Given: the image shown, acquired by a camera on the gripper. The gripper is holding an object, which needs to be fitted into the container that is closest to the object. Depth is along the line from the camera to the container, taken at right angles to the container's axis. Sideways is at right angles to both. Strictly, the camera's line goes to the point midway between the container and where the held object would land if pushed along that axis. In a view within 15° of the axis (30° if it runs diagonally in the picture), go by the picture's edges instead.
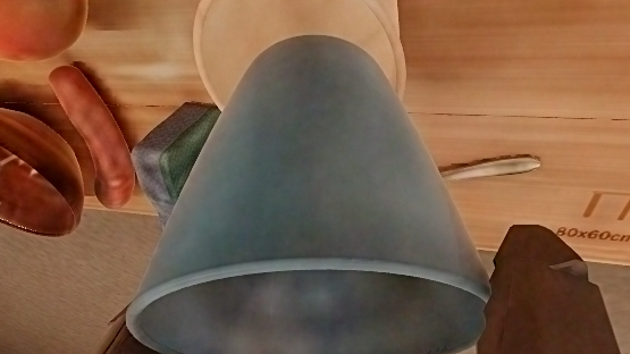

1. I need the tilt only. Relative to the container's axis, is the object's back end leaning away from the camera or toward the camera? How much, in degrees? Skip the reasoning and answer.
away, 1.2 deg

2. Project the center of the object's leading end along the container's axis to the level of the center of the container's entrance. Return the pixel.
(331, 57)

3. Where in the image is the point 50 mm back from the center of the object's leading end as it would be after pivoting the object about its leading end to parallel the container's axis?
(270, 201)

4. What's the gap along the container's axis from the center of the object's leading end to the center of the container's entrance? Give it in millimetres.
25.6 mm

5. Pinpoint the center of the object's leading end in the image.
(315, 95)

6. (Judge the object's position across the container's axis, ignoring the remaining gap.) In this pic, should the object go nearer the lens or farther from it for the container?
Farther

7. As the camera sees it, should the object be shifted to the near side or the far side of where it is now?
the far side

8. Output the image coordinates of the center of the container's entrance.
(295, 78)

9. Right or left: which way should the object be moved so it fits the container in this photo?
left

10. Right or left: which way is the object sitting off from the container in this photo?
right

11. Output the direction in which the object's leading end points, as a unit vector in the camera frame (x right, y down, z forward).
[-0.02, -0.83, 0.55]

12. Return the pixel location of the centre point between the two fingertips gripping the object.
(327, 271)

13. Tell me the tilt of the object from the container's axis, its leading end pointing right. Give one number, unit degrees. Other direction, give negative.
-15.7

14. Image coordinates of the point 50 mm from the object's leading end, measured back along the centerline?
(316, 218)
